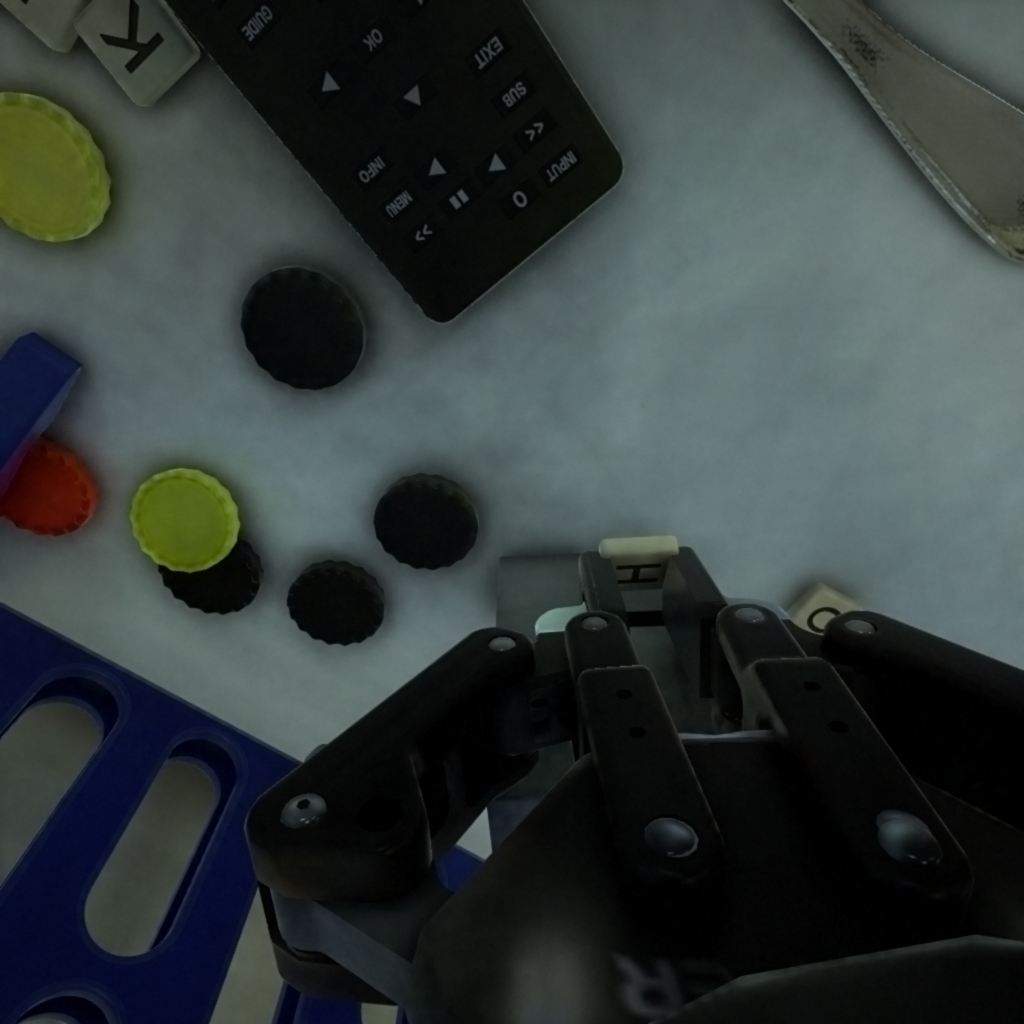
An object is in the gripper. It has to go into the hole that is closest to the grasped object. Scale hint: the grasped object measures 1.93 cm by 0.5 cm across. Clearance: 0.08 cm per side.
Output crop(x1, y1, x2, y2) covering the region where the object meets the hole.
crop(520, 480, 700, 660)
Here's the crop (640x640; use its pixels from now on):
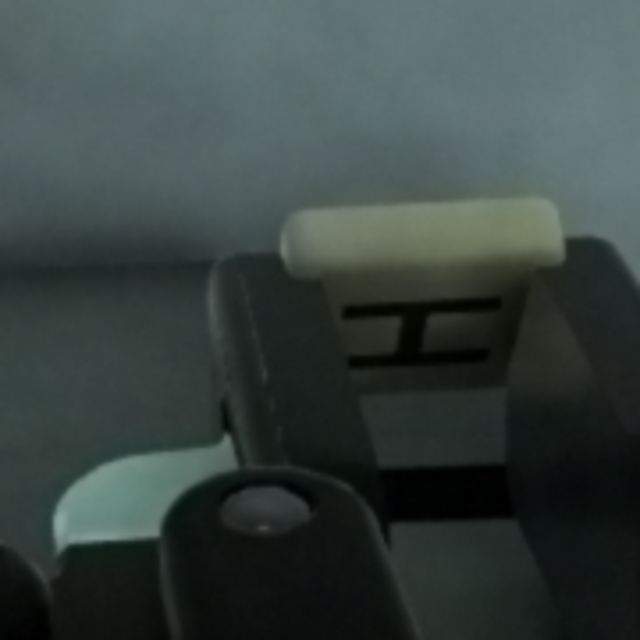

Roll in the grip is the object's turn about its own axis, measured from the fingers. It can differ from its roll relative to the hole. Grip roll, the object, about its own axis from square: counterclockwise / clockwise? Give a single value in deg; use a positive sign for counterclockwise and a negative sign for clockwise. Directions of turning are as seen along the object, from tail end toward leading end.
+1

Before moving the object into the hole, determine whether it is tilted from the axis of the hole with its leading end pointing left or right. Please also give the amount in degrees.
Left, 5°

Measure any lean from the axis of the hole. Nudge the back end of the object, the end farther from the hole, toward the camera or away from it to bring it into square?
Away from it

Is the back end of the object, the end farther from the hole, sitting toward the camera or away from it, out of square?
Toward the camera

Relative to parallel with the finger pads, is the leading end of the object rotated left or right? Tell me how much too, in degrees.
0°

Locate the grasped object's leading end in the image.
(398, 371)

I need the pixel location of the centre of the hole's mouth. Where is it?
(398, 495)

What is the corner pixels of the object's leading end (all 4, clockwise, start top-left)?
(269, 350), (518, 336), (530, 393), (276, 406)

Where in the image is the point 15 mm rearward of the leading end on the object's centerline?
(419, 263)

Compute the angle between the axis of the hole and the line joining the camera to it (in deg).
52°

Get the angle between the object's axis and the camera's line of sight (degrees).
31°

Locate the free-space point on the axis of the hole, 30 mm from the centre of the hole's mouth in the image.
(410, 166)

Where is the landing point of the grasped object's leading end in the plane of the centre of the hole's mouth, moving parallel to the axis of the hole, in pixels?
(394, 496)
